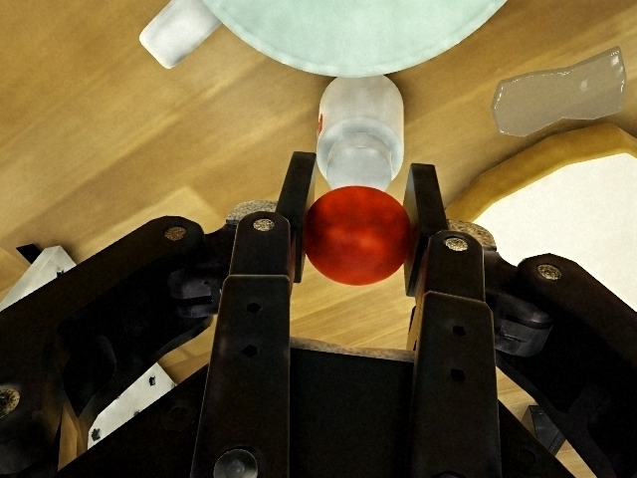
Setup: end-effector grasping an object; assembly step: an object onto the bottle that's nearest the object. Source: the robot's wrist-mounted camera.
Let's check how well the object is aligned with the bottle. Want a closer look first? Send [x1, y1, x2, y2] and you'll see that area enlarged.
[270, 100, 480, 310]
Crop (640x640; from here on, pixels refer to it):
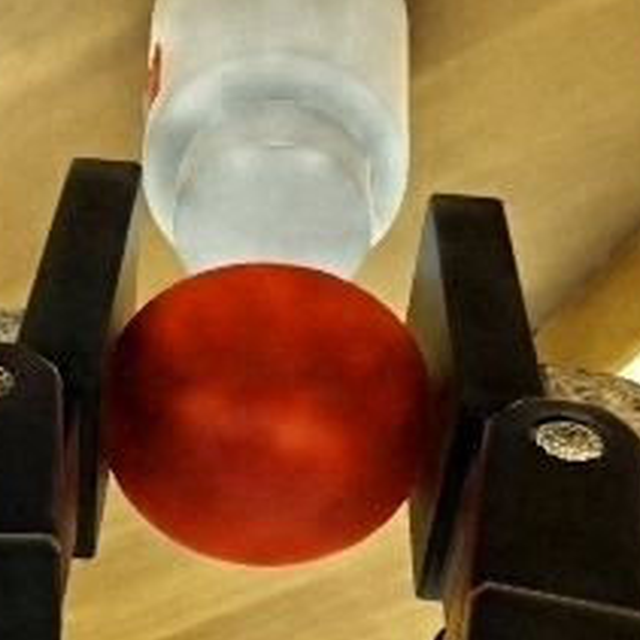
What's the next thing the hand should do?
Swing the object's back end 3° further from the camera, pivoting on its leading end. Shift the object 3 mm further from the camera. Then slide it straight on.
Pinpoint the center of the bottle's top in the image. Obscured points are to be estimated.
(271, 234)
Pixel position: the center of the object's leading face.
(265, 398)
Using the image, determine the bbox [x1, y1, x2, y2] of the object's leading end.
[104, 258, 431, 520]
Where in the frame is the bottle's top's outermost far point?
(268, 316)
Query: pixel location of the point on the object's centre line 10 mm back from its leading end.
(261, 468)
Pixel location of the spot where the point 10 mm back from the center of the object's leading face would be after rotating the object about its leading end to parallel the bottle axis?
(263, 472)
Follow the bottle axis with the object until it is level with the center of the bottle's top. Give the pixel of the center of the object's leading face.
(271, 213)
